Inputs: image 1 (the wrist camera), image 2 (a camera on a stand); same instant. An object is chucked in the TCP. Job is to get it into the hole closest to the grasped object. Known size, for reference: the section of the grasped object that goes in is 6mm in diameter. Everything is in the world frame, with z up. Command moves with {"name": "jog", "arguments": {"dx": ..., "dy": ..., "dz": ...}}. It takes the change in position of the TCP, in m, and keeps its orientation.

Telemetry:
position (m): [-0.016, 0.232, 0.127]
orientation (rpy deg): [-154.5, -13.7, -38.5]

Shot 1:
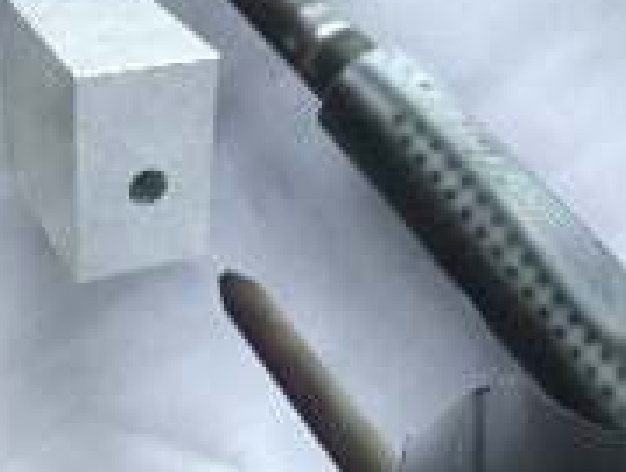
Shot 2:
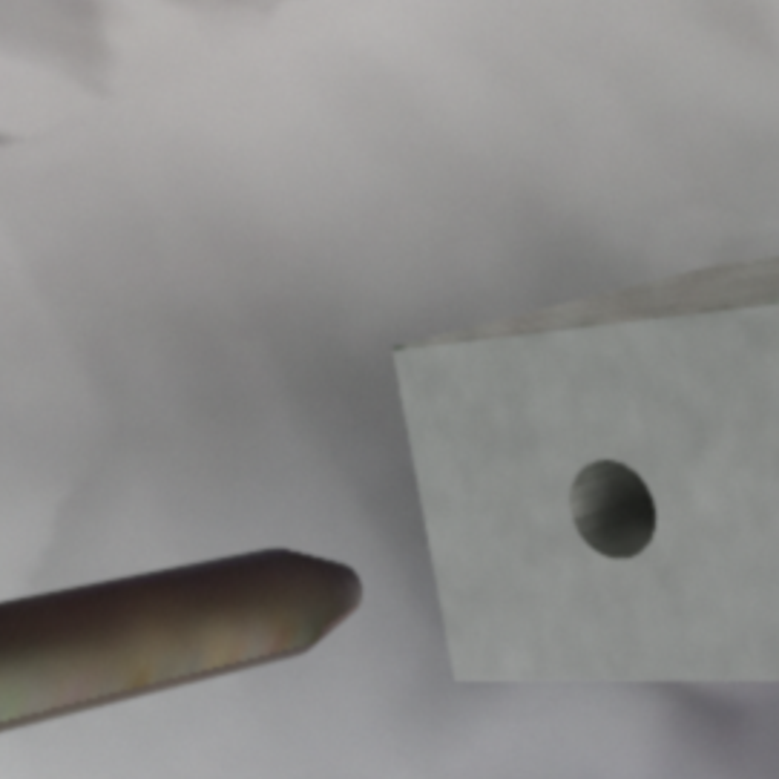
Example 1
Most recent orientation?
[-154.5, -13.7, -38.5]

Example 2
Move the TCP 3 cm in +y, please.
{"name": "jog", "arguments": {"dx": 0.000, "dy": 0.030, "dz": 0.000}}
